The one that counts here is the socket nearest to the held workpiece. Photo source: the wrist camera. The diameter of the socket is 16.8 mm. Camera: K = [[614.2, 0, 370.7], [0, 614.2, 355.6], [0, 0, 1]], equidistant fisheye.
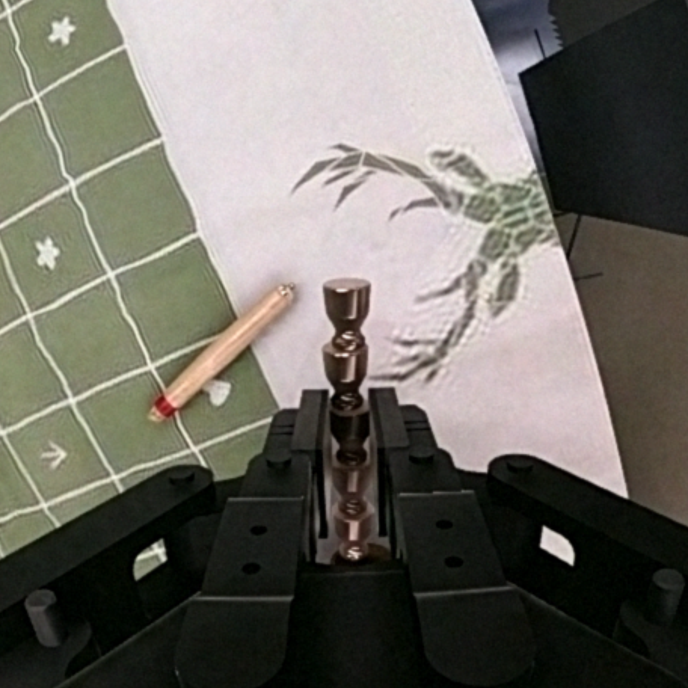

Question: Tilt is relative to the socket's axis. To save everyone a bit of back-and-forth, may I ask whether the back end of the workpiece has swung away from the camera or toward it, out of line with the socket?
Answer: Toward
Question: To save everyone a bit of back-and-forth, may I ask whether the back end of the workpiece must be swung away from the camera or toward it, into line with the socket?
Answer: Away
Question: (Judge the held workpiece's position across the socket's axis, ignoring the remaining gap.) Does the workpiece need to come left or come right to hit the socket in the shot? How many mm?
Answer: Right, 2.5 mm
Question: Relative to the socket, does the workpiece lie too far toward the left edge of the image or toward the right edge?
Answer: It lies too far toward the left edge.
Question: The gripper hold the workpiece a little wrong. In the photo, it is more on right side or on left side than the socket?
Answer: Left side
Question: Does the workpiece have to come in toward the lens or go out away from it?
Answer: out
